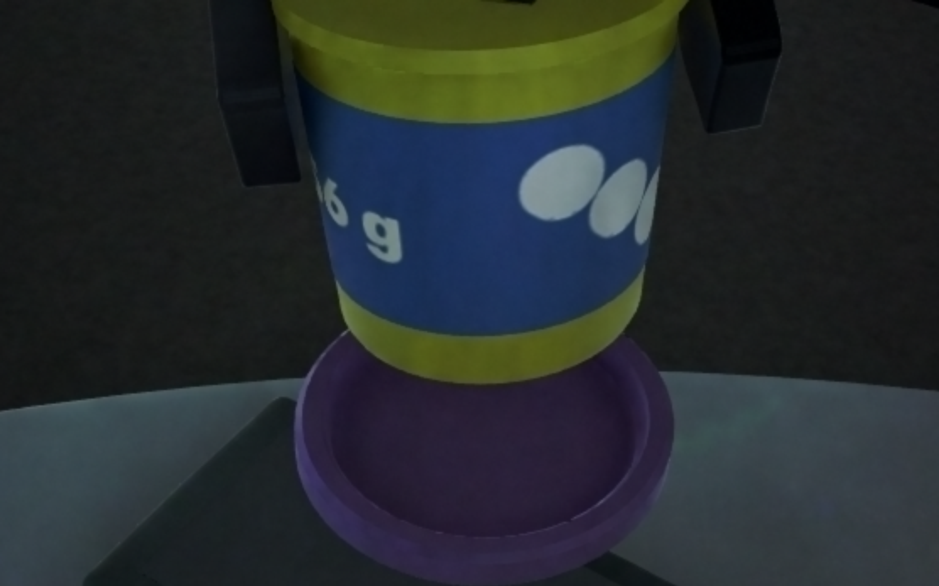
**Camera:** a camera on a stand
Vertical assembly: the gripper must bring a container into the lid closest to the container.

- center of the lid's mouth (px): (484, 410)
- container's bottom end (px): (491, 299)
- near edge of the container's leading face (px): (485, 389)
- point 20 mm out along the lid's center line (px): (489, 301)
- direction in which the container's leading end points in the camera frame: [0.04, 0.82, 0.57]
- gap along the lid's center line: 20.9 mm
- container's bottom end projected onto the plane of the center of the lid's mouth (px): (486, 413)
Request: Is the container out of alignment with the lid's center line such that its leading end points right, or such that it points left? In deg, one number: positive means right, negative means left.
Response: 4.1
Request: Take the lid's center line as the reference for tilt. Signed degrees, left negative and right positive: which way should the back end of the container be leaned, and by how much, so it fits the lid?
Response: +4.1°
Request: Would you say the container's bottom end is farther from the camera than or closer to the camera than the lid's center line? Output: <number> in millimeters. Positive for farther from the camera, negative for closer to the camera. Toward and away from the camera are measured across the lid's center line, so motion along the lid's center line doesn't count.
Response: -0.6
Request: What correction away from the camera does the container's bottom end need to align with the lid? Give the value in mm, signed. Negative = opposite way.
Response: 0.6
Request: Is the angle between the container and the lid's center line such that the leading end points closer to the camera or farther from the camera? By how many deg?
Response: closer, 9.2 deg
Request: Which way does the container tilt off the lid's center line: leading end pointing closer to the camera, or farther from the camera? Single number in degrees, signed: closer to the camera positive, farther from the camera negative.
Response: 9.2
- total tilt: 10.0 deg
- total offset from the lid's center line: 0.6 mm
